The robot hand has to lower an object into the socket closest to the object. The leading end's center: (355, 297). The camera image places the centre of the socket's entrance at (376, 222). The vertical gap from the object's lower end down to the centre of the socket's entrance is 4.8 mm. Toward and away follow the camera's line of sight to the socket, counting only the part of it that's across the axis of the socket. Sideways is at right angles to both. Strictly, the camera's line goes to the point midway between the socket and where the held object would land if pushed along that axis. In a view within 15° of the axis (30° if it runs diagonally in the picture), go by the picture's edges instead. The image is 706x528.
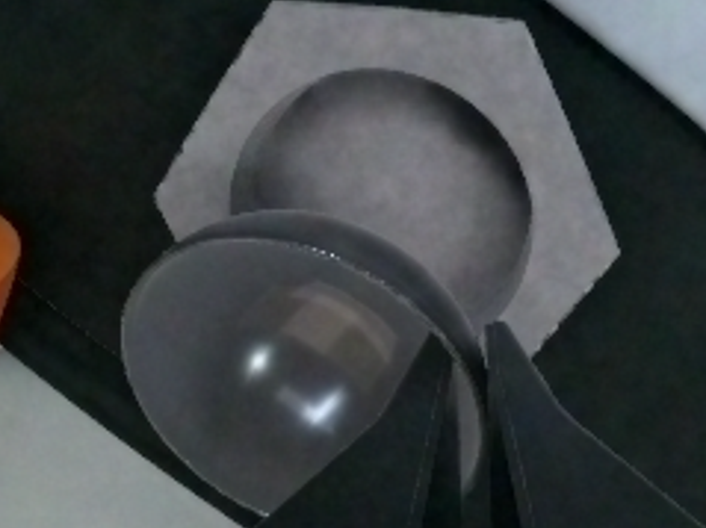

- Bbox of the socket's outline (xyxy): [229, 69, 532, 363]
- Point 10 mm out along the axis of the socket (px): (364, 240)

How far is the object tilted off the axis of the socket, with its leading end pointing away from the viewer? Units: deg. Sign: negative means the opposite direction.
-16

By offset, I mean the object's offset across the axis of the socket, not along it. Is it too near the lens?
No

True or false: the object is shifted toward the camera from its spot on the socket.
False
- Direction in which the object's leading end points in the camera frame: [0.26, -0.54, 0.80]
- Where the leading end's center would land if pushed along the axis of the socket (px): (361, 286)
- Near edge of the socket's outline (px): (459, 89)

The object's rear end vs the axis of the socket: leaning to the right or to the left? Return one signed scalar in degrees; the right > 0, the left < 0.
0
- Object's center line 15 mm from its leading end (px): (321, 356)
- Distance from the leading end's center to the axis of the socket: 11 mm
